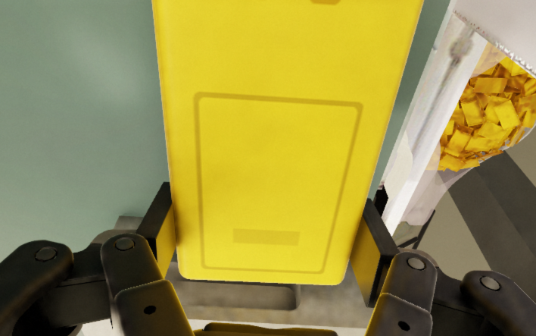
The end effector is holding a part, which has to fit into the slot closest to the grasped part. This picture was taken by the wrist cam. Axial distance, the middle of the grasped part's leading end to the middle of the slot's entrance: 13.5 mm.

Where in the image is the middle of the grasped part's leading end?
(261, 271)

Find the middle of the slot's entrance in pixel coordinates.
(219, 284)

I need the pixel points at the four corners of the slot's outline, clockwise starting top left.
(144, 260), (299, 269), (301, 311), (130, 302)

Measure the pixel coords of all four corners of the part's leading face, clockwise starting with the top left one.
(187, 255), (334, 262), (340, 288), (181, 281)

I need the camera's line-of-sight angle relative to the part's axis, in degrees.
41

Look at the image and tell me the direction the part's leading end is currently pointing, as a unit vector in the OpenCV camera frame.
[-0.07, 0.81, 0.58]

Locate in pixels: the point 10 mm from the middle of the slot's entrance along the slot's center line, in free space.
(219, 271)

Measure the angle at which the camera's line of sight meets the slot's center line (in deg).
34

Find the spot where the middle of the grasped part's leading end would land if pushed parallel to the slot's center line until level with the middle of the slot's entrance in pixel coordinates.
(259, 289)

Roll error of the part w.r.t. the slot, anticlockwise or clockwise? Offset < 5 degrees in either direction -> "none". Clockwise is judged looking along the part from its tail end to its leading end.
none

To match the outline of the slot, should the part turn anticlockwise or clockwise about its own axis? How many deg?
1 degree clockwise

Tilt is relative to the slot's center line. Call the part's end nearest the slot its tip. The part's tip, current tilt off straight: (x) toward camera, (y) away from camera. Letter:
x

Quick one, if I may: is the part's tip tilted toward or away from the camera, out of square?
Toward

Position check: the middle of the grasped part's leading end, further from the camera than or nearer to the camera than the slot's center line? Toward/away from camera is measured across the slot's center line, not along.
nearer

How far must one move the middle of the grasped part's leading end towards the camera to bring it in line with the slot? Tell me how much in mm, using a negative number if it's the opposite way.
-2.0

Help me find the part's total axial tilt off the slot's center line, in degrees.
5
